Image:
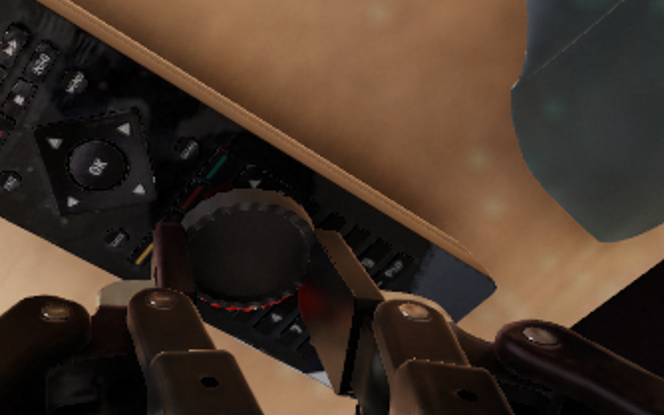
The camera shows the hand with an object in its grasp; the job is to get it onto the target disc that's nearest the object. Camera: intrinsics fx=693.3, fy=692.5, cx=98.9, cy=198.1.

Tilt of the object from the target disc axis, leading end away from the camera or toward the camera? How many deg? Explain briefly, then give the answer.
If it were straight, the object would be seen about 36° from end-on
It's seen about 41° from end-on
Its tail end leans 41 - 36 = 5° away from the camera, so its leading end points toward the camera
Answer: toward, 5 degrees
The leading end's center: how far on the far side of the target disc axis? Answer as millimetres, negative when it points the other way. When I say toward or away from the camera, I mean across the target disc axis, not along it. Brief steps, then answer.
Leading end at (243, 242), target disc at (247, 261)
Gap along the axis ≈ 3.9 mm
Pushed straight on, it lands at (240, 232)
Its miss has a component of 29.8 px toward the camera
Scale that way ≈ 3.25 px/mm
Offset = 29.8 / 3.25 = 9.2 mm
Answer: -9.2
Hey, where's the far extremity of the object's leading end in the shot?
(253, 290)
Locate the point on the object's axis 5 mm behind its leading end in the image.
(245, 255)
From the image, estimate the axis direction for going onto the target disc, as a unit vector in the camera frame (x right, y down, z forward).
[0.05, -0.53, 0.85]
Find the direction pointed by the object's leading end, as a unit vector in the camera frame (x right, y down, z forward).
[0.05, -0.60, 0.80]
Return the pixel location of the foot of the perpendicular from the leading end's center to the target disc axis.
(249, 271)
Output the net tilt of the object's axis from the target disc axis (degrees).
5 degrees
